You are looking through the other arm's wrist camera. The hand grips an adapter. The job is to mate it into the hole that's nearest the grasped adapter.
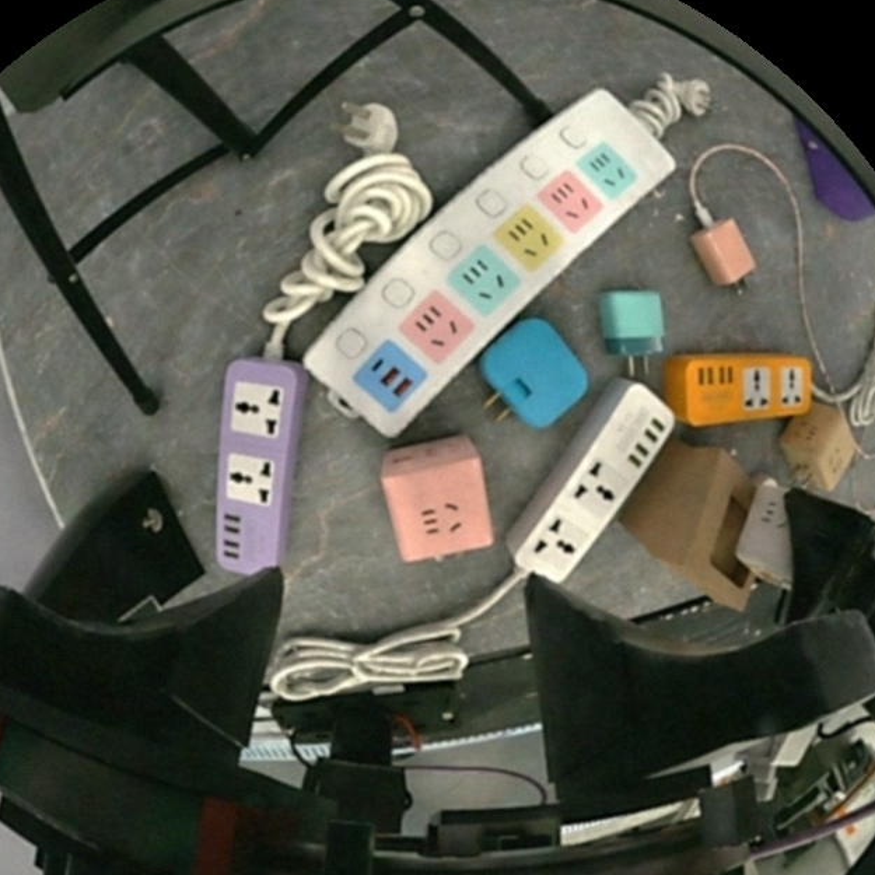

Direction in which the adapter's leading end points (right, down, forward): [-0.11, -0.19, 0.97]
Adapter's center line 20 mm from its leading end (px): (778, 537)
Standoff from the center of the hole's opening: 4.3 mm
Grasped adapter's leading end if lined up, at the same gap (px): (744, 539)
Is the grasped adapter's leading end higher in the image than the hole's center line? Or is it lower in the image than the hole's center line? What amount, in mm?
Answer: 7.9 mm higher
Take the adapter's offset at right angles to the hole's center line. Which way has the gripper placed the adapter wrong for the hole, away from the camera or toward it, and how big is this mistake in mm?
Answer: Away from the camera, 20.6 mm.
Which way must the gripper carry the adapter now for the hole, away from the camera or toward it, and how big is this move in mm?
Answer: Toward the camera, 20.6 mm.
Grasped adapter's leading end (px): (758, 531)
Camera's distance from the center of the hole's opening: 34.5 cm
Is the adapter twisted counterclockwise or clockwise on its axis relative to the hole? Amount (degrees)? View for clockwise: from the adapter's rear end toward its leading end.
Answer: 1° counterclockwise
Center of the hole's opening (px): (740, 539)
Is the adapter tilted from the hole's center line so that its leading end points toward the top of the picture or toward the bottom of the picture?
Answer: Up
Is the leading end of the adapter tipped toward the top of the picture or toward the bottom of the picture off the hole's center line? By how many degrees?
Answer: 4° up
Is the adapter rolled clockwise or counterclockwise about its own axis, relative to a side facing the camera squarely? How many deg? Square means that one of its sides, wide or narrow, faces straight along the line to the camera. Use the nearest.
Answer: 16° clockwise
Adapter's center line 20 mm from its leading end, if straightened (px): (778, 535)
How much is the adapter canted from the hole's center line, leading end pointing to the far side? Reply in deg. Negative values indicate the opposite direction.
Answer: 2
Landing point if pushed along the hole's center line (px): (754, 531)
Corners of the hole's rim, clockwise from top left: (734, 481), (766, 519), (742, 591), (707, 562)
